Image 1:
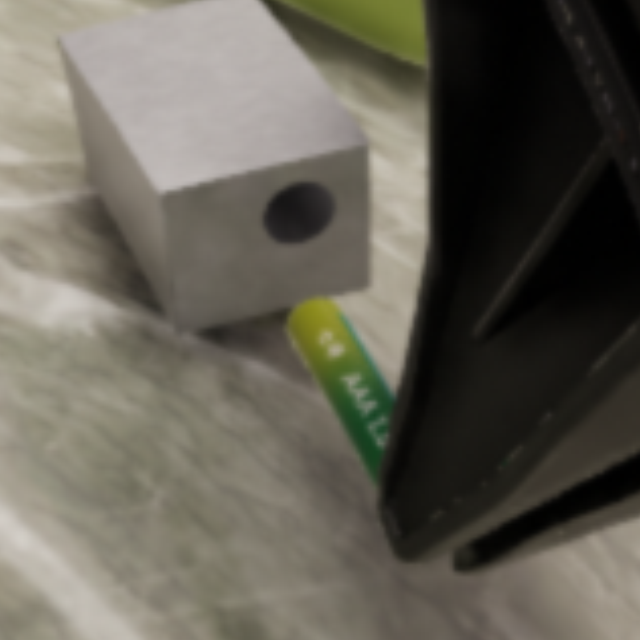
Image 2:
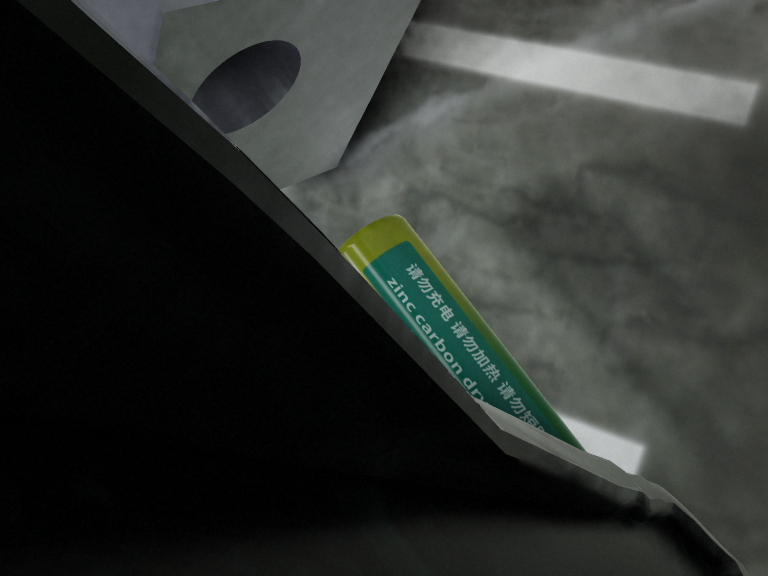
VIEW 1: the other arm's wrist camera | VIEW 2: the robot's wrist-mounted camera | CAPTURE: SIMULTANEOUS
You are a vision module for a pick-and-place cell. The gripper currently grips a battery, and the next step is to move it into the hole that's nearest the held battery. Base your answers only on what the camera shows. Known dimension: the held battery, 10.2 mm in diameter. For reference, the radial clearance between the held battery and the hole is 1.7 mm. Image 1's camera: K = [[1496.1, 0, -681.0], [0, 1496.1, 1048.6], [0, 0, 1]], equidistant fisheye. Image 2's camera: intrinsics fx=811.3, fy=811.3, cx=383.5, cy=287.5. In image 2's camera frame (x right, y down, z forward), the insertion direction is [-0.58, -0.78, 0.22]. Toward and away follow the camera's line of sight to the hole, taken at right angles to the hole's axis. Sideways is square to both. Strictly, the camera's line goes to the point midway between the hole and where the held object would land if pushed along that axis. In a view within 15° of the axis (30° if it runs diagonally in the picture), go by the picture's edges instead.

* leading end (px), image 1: (312,319)
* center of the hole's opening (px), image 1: (299,213)
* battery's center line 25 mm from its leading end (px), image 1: (380,434)
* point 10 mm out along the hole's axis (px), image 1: (325,253)
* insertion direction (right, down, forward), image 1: [-0.03, -0.93, 0.36]
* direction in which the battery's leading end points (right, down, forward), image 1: [-0.05, -0.92, 0.38]
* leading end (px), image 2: (363,242)
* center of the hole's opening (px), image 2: (246,90)
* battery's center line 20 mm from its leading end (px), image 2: (475,390)
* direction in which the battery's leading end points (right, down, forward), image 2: [-0.58, -0.77, 0.25]
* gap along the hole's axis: 1.9 cm
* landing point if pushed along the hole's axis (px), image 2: (270,117)
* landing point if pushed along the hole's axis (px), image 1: (267,242)
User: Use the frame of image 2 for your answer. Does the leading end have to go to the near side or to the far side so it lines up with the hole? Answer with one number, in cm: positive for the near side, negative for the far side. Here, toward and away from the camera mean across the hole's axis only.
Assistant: +0.8
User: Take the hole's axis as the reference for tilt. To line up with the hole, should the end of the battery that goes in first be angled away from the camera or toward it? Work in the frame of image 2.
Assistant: toward
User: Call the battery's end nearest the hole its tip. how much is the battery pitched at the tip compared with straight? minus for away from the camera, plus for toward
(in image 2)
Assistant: -2°
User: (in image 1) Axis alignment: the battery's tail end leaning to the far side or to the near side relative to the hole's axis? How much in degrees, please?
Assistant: 0 deg
